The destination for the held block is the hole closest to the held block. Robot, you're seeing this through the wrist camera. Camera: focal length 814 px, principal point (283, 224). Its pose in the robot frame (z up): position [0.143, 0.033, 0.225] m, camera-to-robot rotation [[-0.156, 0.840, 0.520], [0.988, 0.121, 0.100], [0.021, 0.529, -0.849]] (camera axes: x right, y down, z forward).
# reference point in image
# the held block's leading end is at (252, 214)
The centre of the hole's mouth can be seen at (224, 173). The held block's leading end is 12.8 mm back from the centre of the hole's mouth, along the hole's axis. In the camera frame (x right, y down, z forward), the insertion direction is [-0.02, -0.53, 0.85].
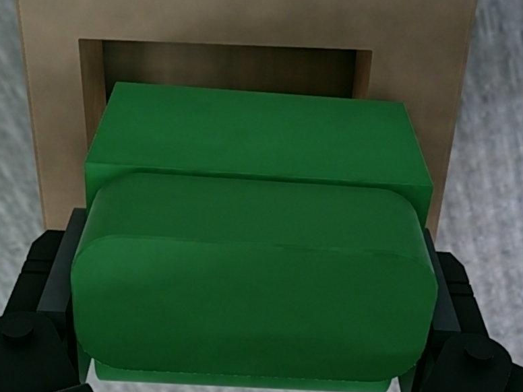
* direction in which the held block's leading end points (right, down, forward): [-0.02, -0.54, 0.84]
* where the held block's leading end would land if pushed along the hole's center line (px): (252, 188)
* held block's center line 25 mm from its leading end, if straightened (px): (250, 276)

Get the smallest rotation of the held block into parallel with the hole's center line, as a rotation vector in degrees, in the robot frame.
[0, -1, 0]

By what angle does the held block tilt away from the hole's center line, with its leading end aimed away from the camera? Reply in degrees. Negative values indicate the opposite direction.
-1

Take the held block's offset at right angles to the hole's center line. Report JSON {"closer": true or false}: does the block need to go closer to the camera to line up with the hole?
{"closer": true}

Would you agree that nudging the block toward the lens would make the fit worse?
No

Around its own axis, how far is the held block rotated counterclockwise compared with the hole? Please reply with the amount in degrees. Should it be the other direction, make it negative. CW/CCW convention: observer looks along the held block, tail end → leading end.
-2

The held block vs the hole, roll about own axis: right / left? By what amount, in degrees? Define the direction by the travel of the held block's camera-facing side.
2° right

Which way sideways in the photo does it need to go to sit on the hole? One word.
left

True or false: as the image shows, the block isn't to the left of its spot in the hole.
True

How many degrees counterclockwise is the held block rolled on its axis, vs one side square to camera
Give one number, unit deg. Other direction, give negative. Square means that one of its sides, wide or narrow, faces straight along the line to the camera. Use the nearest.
-3

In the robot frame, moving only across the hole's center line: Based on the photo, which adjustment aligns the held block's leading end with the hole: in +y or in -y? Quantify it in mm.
7.4 mm -y

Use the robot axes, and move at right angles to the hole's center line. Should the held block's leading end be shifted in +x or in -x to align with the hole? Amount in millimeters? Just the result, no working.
3.1 mm -x
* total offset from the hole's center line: 8.0 mm
